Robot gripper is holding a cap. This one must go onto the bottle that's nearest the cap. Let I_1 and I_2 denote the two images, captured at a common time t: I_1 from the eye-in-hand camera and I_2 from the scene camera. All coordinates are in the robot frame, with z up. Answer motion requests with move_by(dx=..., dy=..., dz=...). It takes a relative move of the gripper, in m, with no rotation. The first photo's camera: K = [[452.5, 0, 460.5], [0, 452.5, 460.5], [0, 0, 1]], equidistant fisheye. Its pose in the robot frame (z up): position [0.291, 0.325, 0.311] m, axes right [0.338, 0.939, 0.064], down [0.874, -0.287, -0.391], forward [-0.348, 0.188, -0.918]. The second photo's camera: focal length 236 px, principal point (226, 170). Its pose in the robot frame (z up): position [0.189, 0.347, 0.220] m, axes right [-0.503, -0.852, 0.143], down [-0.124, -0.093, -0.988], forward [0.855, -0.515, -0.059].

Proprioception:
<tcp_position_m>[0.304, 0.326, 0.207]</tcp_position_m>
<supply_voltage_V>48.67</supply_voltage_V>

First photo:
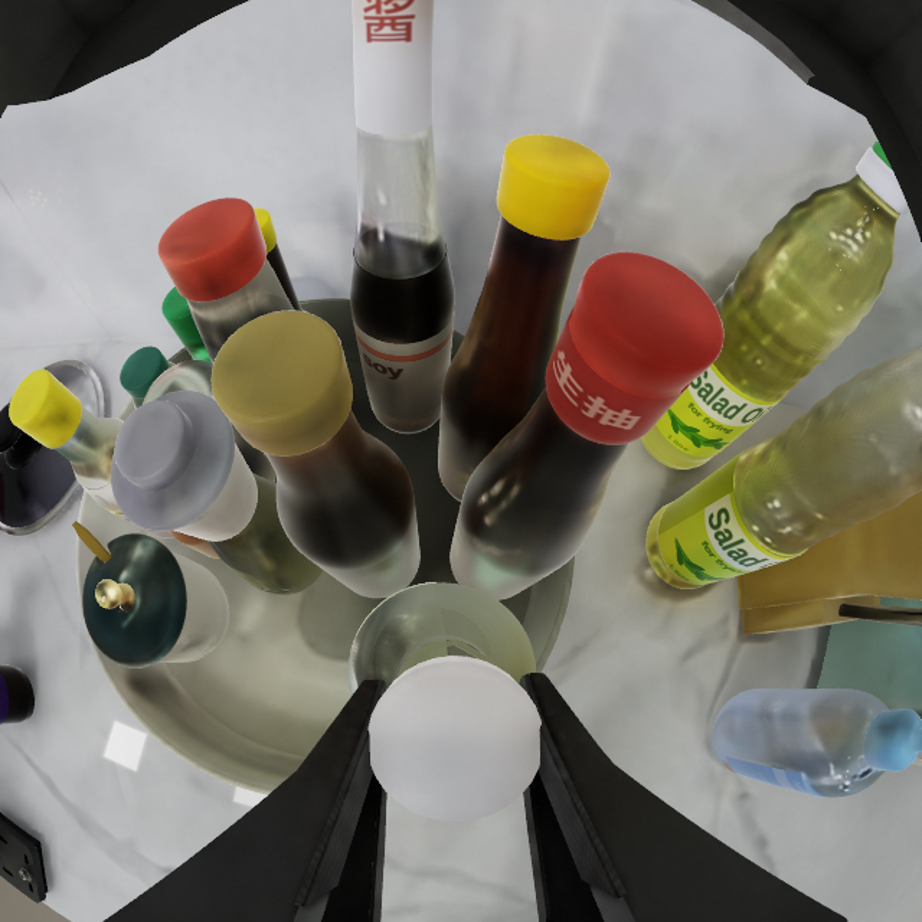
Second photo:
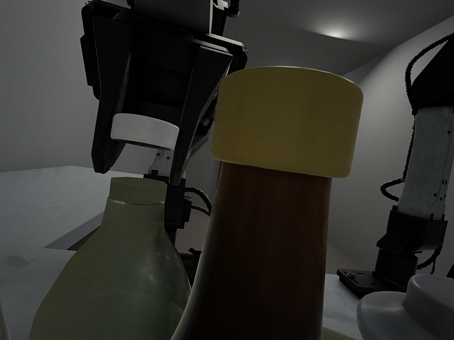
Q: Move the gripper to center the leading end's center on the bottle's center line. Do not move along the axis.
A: move_by(dx=-0.006, dy=0.001, dz=0.000)
